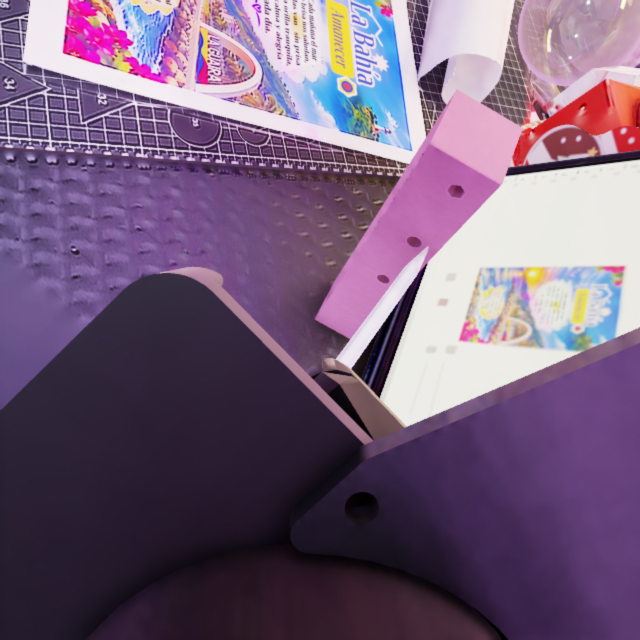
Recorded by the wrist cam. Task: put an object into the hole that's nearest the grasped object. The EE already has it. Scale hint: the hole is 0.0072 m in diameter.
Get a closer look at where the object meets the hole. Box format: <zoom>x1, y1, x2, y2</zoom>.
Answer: <zoom>360, 200, 460, 300</zoom>
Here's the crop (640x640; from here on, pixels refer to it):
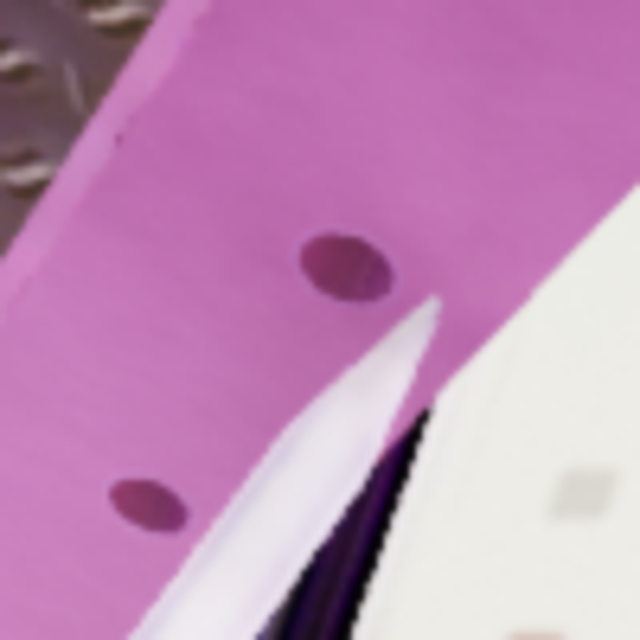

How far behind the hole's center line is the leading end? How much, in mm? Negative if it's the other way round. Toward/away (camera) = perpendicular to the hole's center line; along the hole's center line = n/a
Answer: -0.8

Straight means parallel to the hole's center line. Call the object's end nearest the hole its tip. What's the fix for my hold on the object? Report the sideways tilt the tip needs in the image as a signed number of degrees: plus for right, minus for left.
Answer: -8.4°

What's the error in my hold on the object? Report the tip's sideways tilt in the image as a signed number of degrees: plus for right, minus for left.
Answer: 8.4°

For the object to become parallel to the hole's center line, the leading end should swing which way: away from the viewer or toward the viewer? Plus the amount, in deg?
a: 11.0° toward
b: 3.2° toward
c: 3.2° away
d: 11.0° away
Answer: a

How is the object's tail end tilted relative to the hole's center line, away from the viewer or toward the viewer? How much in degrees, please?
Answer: toward, 11.0°

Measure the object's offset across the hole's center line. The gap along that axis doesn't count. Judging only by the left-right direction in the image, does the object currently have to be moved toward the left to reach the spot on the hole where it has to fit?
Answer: Yes

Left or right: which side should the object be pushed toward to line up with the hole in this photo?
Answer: left
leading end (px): (435, 303)
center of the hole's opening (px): (346, 268)
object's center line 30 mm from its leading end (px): (258, 548)
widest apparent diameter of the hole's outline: 99 px
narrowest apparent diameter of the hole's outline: 64 px
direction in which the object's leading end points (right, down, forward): [0.52, -0.62, 0.59]
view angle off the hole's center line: 50.4°

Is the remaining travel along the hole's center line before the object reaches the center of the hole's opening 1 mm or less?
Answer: yes
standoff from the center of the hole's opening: 0.6 mm
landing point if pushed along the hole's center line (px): (438, 297)
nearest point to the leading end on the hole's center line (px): (344, 274)
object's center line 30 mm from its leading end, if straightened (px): (295, 628)
